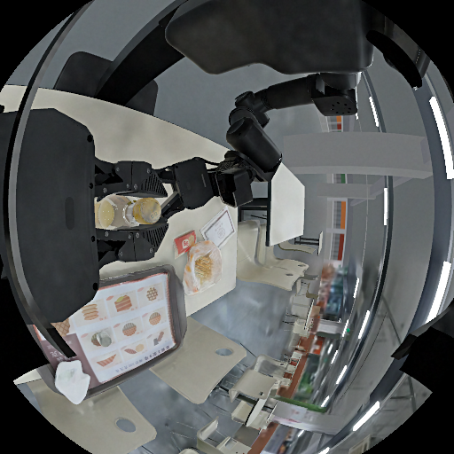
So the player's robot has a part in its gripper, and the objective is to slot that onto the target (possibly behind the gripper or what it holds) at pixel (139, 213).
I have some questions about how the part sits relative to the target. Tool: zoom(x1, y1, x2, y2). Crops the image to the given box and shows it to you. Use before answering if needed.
zoom(80, 170, 180, 270)
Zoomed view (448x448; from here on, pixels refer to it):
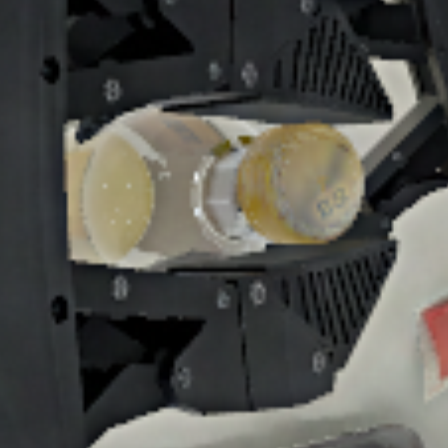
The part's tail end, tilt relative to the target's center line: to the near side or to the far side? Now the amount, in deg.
far side, 2°
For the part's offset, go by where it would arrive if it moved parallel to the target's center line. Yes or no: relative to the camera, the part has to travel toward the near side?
Yes
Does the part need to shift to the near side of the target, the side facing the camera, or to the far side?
near
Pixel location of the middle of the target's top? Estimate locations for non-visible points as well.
(268, 194)
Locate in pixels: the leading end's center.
(285, 184)
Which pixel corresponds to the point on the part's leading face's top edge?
(284, 125)
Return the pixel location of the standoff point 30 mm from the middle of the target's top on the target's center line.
(329, 191)
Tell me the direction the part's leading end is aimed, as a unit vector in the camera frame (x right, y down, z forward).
[-0.85, -0.04, 0.52]
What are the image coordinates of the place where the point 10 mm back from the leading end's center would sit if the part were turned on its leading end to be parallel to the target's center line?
(304, 183)
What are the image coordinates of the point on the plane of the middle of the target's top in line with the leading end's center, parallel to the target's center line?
(283, 184)
